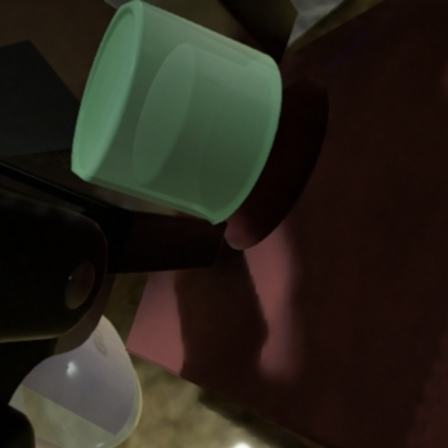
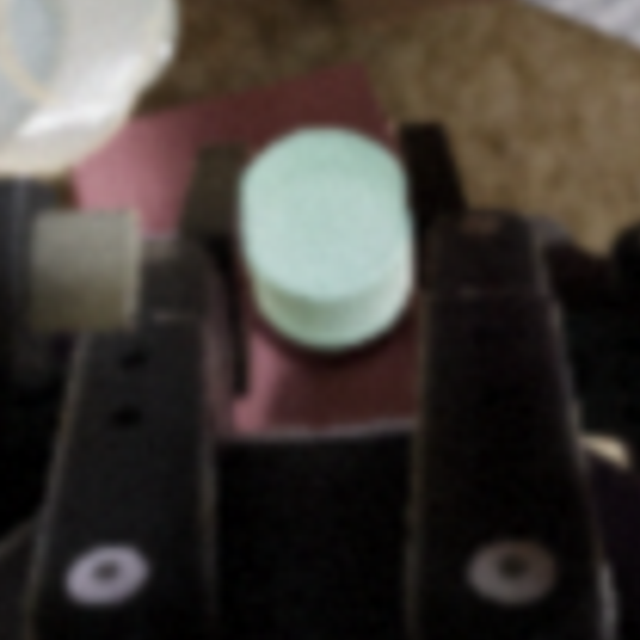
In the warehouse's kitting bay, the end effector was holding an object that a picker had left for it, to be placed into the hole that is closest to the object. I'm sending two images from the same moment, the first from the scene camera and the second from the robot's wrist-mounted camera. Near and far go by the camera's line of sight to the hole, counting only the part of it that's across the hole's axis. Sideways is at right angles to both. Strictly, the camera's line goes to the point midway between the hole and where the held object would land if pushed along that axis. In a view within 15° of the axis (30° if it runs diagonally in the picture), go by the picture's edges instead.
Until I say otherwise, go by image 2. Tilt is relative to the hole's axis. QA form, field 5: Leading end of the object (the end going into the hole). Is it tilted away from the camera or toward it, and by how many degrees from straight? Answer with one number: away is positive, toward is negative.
3.5°
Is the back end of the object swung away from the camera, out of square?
No
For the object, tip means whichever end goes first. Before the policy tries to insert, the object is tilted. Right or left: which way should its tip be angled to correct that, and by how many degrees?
Left, 4.2 degrees
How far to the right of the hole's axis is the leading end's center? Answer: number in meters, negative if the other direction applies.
0.001
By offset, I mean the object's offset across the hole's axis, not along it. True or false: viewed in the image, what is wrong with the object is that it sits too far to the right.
True
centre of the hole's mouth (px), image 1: [269, 165]
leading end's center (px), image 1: [234, 143]
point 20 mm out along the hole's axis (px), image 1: [148, 108]
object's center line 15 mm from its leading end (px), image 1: [138, 108]
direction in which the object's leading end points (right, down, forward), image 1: [0.91, 0.20, 0.37]
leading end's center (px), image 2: [331, 266]
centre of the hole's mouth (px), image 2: [326, 283]
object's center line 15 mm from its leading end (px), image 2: [325, 225]
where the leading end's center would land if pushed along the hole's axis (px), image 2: [330, 285]
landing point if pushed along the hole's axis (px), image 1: [272, 161]
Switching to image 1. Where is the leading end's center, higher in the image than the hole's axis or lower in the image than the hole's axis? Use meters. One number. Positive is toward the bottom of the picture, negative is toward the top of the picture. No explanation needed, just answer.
-0.001
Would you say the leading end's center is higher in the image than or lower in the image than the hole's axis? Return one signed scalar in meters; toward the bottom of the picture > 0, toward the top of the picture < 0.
-0.001
